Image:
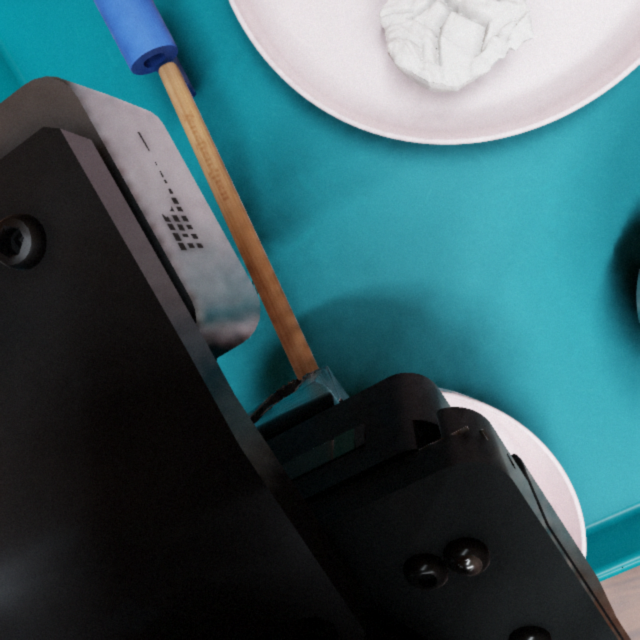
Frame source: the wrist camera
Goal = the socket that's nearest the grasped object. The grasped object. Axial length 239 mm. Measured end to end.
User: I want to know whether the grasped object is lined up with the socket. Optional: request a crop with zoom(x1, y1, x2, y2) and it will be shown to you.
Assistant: zoom(120, 50, 220, 150)
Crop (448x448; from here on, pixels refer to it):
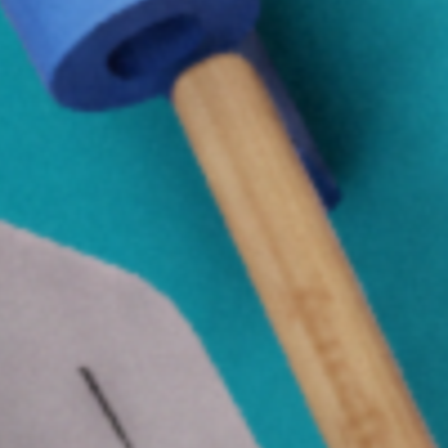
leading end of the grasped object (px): (213, 82)
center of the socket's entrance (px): (156, 47)
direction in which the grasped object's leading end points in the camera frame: [-0.42, -0.88, 0.24]
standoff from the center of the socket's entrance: 3 mm
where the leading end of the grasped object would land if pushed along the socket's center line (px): (192, 42)
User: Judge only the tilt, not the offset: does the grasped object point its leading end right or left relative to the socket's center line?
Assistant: right
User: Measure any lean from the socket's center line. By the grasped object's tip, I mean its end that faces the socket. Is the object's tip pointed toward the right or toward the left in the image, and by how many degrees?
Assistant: Toward the right, 3°
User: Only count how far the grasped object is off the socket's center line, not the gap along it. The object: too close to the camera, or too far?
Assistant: Too far
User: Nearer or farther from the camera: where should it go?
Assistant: nearer
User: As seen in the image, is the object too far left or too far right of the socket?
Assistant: Too far right
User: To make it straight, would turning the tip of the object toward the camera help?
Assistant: Yes
